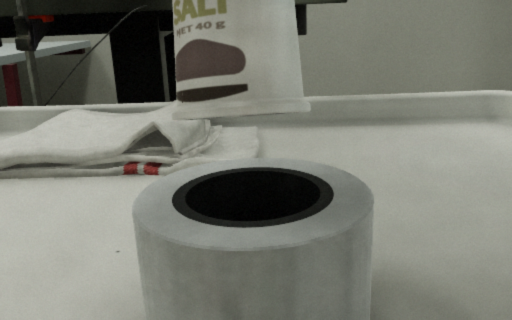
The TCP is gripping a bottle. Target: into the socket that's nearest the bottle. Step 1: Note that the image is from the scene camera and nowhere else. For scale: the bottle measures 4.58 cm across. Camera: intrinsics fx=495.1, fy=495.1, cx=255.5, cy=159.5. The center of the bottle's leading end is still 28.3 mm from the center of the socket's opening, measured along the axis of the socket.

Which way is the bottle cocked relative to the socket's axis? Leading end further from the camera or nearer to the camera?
nearer
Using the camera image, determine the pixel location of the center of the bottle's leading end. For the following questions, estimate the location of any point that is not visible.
(241, 116)
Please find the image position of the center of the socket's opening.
(252, 192)
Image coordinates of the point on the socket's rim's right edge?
(319, 189)
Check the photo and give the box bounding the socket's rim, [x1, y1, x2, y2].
[185, 170, 320, 221]
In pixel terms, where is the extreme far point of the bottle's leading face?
(242, 116)
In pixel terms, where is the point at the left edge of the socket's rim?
(185, 195)
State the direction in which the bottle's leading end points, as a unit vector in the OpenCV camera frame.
[0.07, 0.99, 0.08]
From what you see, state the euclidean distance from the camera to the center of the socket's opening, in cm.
17.6 cm
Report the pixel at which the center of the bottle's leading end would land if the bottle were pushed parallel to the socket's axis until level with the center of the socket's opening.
(245, 195)
